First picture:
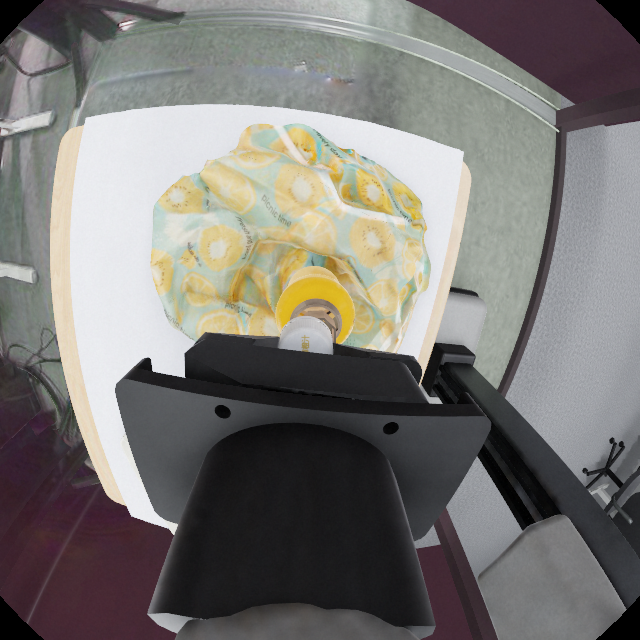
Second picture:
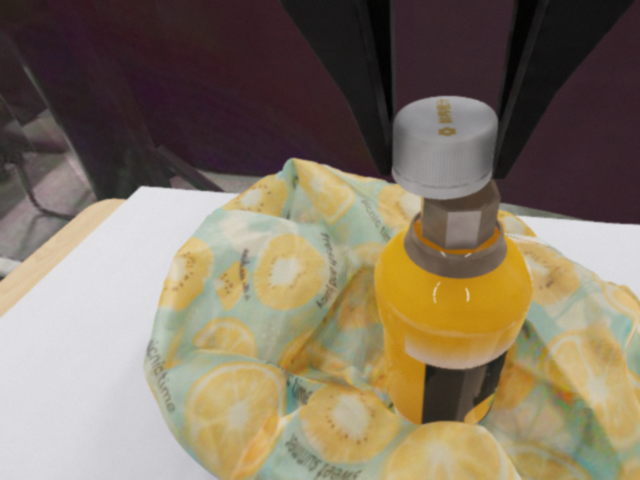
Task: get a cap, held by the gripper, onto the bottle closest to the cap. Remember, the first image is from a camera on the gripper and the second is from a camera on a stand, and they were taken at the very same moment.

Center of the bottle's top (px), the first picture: (316, 336)
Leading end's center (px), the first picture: (305, 340)
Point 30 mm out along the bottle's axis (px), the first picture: (317, 358)
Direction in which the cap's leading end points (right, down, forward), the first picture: [-0.03, -0.34, 0.94]
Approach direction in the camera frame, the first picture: [-0.03, -0.32, 0.95]
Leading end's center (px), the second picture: (440, 171)
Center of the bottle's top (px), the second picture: (459, 189)
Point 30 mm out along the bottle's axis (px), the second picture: (469, 103)
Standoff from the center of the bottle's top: 0.0073 m
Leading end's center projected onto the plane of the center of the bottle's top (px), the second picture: (439, 189)
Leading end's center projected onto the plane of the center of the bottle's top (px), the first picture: (305, 336)
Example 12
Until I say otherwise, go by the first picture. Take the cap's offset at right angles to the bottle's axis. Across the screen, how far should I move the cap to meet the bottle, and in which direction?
6.6 mm to the right
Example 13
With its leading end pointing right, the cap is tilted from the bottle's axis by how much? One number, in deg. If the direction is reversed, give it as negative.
0
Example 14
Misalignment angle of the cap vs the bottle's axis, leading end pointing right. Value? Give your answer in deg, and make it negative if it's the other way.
0
